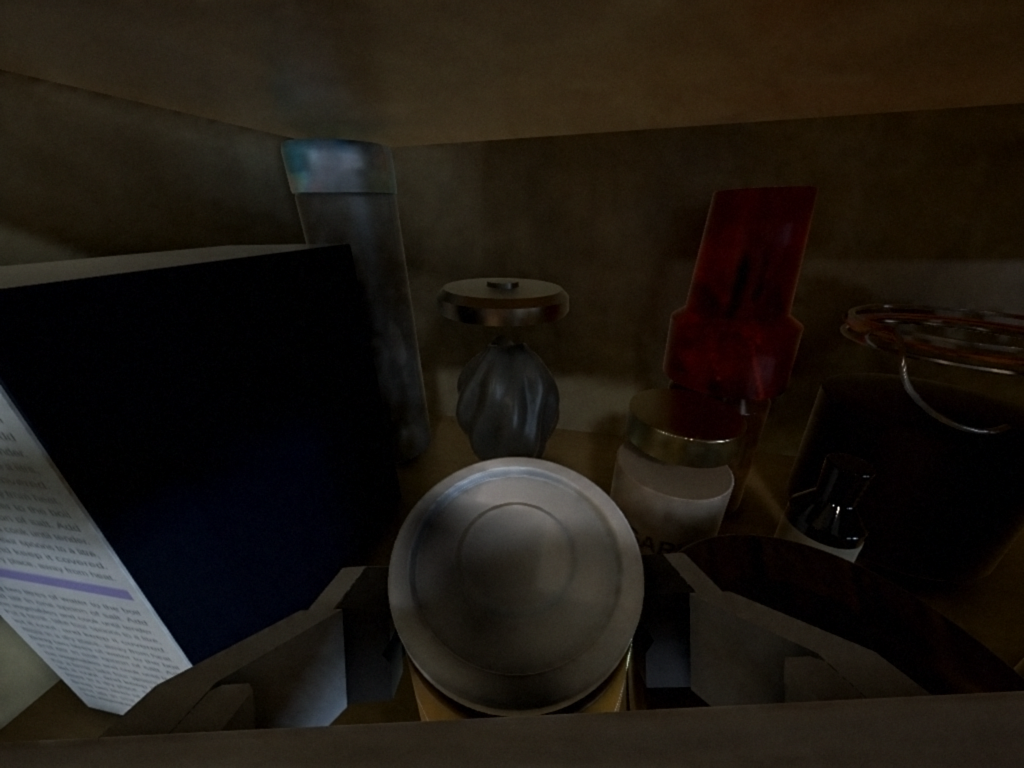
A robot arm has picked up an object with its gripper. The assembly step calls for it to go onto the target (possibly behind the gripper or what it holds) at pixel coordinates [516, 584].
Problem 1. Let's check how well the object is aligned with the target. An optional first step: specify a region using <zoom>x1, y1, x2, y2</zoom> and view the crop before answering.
<zoom>220, 258, 730, 768</zoom>
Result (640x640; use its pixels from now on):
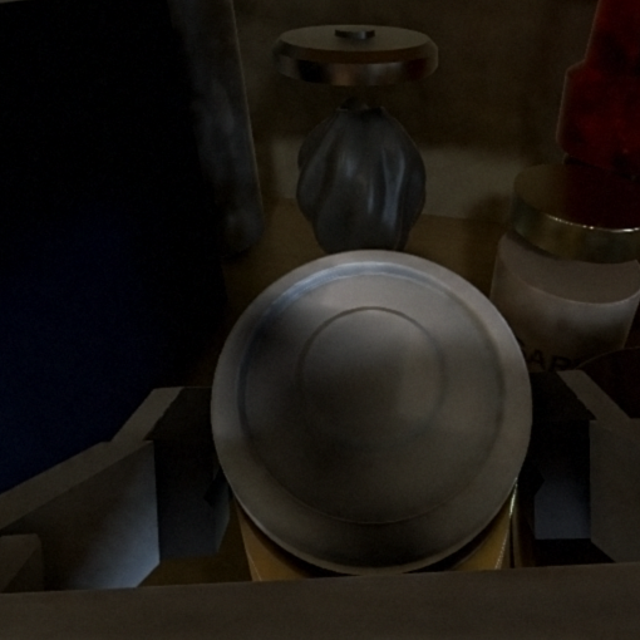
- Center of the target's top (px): (372, 410)
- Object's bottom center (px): (371, 378)
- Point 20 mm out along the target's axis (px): (371, 320)
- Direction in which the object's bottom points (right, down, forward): [0.01, 0.81, 0.58]
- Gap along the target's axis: 7.4 mm
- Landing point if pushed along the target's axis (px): (371, 409)
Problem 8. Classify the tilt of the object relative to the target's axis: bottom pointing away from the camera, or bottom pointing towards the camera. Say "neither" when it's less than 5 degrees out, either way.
Away
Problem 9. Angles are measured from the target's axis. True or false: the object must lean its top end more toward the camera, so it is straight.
False
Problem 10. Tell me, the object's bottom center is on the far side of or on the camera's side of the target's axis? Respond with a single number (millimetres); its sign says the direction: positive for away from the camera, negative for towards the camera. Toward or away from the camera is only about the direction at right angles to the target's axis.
0.2
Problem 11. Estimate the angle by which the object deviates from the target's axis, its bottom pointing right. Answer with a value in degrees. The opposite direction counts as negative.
-0.2
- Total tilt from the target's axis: 11.0 degrees
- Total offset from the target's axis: 0.2 mm
